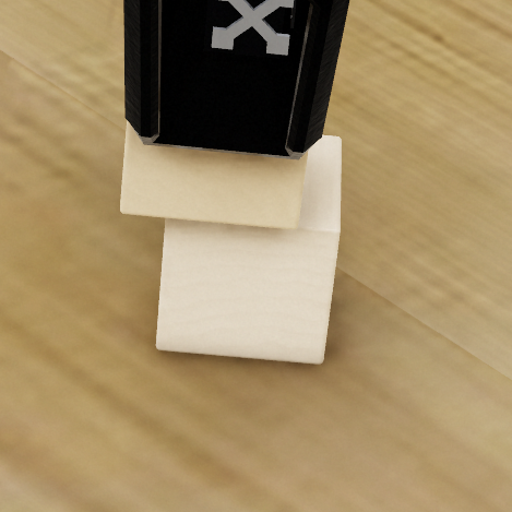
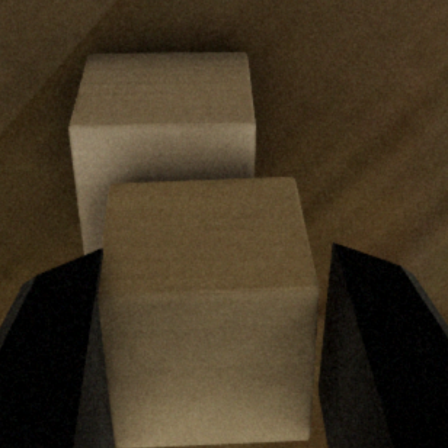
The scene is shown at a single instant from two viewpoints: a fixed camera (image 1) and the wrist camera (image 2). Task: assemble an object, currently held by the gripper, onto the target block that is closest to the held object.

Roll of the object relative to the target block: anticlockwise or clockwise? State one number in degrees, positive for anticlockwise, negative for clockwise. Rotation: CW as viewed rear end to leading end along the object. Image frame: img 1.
1

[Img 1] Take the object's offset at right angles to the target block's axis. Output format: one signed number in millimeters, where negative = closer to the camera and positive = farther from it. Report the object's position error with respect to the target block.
-6

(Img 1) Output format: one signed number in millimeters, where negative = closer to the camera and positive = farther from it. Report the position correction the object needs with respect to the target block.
6

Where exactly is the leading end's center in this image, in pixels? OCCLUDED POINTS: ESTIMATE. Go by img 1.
(211, 173)

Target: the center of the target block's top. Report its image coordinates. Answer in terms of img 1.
(256, 173)

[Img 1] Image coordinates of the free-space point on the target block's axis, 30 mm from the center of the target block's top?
(272, 13)

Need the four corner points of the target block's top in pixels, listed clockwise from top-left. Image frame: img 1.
(176, 118), (342, 134), (341, 230), (165, 213)

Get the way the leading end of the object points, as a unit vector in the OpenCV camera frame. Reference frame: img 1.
[-0.13, 0.78, 0.61]

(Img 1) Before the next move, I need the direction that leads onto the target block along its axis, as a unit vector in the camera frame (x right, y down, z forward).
[-0.11, 0.79, 0.60]

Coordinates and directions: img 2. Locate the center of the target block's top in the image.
(165, 204)

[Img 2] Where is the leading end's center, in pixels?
(205, 253)

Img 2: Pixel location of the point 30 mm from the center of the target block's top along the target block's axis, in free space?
(158, 331)

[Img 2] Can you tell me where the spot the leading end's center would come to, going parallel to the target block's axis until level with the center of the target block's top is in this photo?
(205, 241)

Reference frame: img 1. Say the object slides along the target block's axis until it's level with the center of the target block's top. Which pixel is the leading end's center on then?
(210, 189)

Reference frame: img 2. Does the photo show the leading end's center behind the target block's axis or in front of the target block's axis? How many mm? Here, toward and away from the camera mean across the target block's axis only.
7 mm behind

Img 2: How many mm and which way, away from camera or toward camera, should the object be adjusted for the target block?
7 mm toward the camera.
